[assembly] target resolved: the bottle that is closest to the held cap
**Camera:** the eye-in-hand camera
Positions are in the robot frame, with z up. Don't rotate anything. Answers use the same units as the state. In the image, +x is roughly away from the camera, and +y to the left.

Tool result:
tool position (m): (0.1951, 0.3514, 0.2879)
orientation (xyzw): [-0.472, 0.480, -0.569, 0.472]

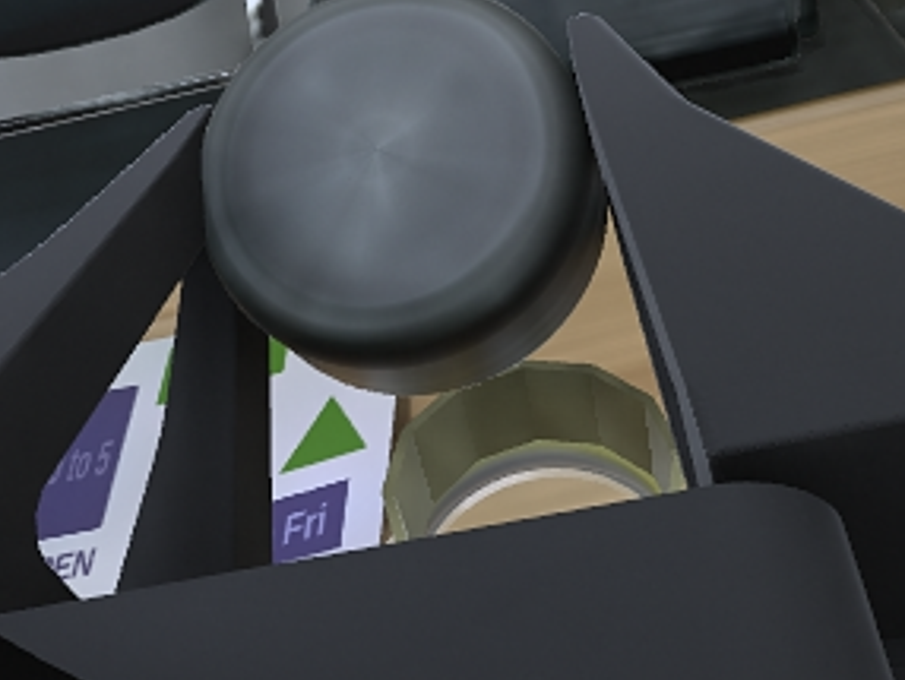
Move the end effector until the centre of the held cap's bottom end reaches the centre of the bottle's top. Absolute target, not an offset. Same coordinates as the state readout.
(0.1814, 0.3460, 0.2569)
